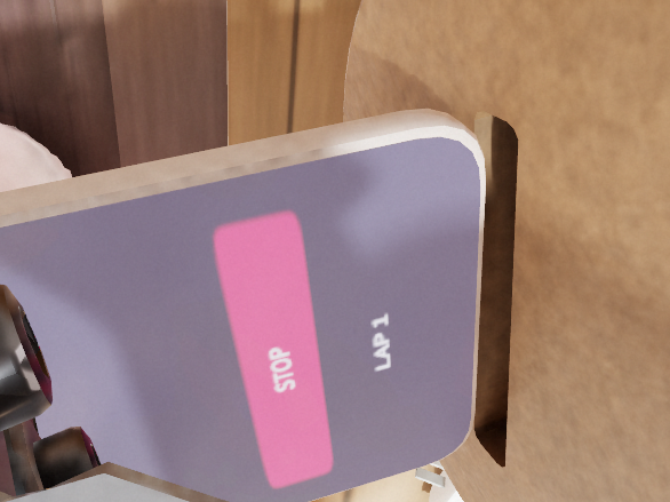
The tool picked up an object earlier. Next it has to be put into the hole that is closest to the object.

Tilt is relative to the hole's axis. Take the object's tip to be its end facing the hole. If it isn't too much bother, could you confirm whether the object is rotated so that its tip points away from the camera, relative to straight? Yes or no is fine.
No

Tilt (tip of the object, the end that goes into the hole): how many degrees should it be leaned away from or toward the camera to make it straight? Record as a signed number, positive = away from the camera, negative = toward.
3°

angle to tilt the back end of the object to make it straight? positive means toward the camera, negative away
+3°

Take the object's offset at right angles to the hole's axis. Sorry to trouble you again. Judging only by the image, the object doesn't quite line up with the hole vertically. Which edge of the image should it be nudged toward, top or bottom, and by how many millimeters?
Bottom, 3.7 mm

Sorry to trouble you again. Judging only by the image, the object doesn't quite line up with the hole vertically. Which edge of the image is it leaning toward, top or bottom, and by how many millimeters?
Top, 3.7 mm

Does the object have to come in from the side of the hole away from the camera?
No

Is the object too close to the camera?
Yes.

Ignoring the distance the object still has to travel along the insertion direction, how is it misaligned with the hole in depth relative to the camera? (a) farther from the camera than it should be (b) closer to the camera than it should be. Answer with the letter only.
b

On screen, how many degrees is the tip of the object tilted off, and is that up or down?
5°, down

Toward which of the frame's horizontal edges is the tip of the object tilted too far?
Toward the bottom edge
